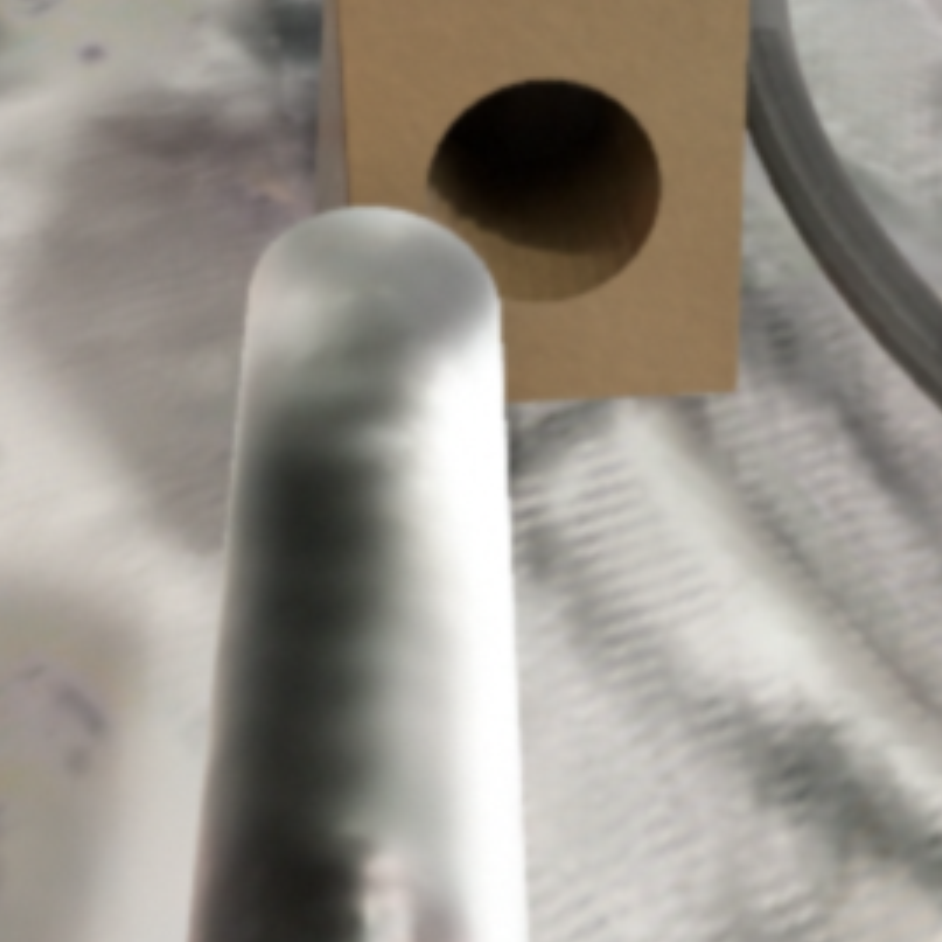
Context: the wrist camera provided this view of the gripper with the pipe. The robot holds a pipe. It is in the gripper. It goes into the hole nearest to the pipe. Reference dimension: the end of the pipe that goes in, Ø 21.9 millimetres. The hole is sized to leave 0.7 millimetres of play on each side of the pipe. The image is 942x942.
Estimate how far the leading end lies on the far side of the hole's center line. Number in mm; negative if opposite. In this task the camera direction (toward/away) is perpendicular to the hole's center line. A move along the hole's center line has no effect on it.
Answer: -2.4
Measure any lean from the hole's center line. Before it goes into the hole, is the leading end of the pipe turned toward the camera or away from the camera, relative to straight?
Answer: toward
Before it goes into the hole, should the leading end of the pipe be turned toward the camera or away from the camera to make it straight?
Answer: away
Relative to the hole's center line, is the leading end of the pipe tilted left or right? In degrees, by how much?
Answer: 3° right
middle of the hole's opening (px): (543, 193)
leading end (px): (373, 304)
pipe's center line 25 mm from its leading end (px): (368, 504)
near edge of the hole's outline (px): (533, 79)
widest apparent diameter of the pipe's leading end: 249 px
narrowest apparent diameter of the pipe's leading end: 200 px
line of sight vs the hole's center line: 22°
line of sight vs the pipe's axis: 38°
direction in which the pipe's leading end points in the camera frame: [0.01, -0.66, 0.76]
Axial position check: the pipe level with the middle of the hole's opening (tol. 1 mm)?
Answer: no
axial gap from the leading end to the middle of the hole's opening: 26.8 mm
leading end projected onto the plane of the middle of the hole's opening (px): (372, 189)
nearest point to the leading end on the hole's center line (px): (566, 308)
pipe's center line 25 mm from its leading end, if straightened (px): (375, 441)
